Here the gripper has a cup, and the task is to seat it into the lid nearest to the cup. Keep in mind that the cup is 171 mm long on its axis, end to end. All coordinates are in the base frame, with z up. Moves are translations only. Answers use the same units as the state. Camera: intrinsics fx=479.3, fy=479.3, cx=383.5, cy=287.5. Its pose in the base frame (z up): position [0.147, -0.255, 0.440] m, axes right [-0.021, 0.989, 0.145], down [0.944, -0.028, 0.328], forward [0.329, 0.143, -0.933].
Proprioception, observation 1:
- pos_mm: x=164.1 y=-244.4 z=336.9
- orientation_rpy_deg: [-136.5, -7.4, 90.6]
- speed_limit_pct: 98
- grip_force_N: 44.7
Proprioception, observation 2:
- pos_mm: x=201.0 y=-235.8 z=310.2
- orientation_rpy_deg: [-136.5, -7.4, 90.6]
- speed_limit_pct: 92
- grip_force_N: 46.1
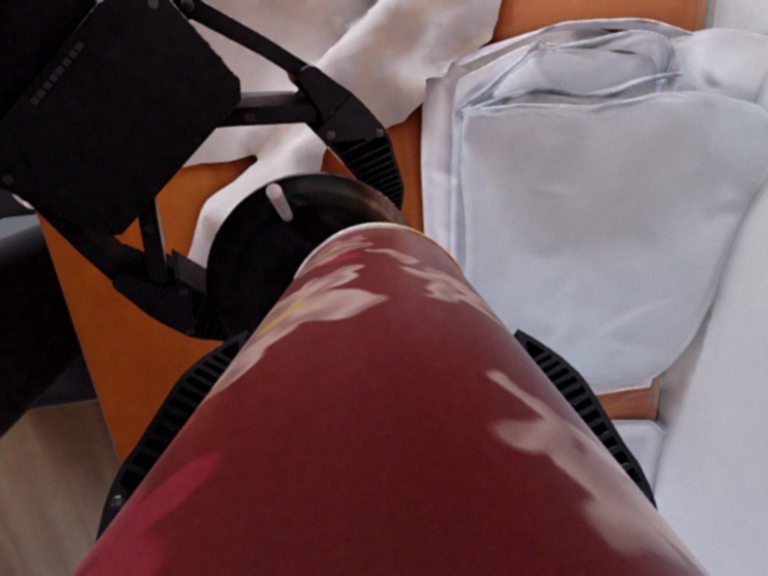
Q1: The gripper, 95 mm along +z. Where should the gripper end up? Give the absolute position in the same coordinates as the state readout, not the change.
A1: x=201.0 y=-235.8 z=405.2

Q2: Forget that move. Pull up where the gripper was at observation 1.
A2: x=164.1 y=-244.4 z=336.9
